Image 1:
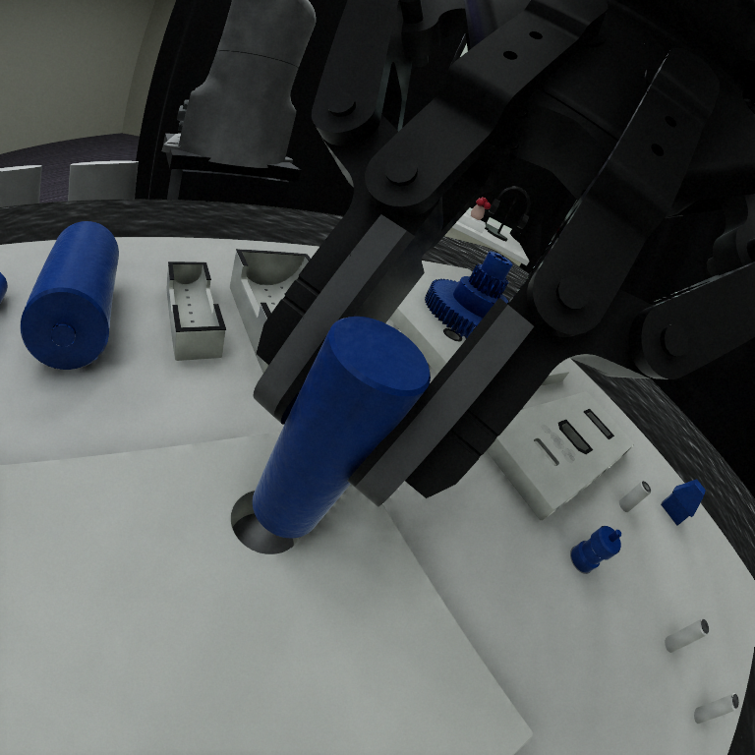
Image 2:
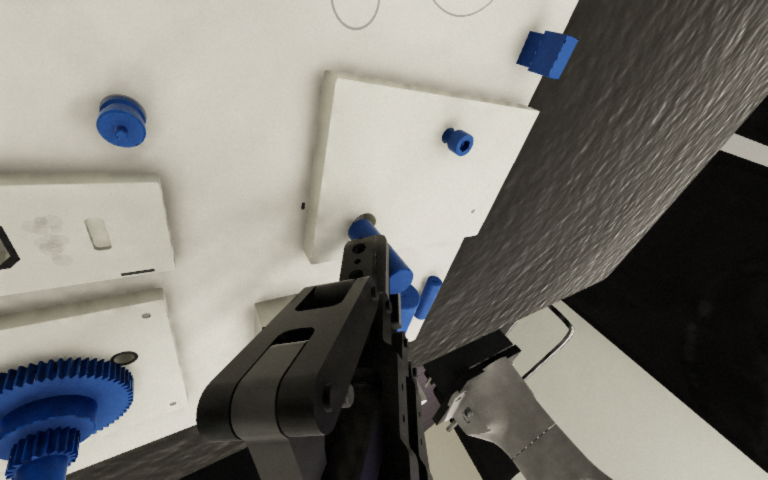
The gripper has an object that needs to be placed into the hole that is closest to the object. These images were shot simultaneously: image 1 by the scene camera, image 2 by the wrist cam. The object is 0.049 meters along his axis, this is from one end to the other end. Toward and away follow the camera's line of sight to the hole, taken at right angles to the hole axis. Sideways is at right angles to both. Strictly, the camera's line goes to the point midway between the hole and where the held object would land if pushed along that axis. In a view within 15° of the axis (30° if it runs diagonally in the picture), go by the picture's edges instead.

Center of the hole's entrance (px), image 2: (363, 225)
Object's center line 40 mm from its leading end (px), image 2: (391, 271)
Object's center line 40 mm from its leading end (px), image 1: (357, 391)
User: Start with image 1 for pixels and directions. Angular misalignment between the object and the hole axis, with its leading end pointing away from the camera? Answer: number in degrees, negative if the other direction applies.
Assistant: 1
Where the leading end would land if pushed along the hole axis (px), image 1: (283, 514)
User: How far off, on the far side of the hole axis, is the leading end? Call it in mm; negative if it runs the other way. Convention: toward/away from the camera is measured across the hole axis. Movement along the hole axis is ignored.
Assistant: 2.8
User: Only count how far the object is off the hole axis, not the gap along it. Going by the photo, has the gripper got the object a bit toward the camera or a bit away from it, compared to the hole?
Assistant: A bit away from the camera, 2.8 mm.
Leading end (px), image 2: (360, 230)
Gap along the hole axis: 3.8 mm
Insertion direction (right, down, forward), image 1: [-0.35, 0.74, 0.58]
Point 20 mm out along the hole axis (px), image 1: (280, 473)
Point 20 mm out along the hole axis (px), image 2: (379, 245)
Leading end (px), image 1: (285, 507)
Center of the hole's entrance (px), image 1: (267, 520)
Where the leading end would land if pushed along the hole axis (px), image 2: (357, 226)
